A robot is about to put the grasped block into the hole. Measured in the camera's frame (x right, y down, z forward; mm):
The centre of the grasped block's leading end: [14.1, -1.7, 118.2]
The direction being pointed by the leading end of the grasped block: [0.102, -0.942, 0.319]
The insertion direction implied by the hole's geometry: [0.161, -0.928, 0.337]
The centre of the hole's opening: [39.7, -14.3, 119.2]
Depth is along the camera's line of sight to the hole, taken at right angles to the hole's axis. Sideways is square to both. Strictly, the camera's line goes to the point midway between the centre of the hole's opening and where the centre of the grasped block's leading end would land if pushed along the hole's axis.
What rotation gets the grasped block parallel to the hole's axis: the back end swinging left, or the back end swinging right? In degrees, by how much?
3° left
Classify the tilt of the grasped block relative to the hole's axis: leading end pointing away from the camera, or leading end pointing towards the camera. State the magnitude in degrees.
2° towards
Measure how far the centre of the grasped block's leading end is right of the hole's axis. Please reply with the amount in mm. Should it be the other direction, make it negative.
-23.5
